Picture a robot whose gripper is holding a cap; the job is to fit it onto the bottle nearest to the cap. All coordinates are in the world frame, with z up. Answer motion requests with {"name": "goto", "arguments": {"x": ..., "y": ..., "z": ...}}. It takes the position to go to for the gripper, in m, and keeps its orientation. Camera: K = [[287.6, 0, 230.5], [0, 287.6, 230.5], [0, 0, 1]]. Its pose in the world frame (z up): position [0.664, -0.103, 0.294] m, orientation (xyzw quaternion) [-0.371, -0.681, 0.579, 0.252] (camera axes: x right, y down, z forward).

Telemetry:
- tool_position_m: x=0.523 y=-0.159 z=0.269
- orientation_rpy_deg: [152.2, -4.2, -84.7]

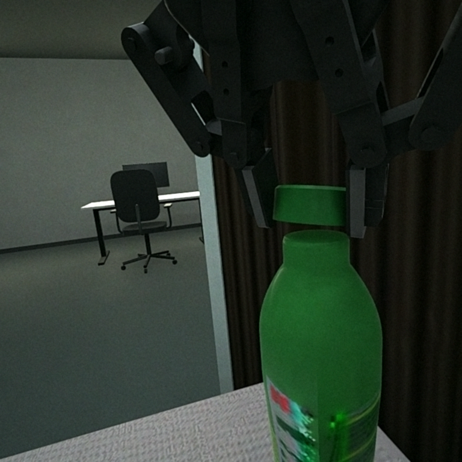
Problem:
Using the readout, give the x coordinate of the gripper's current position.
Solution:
0.523
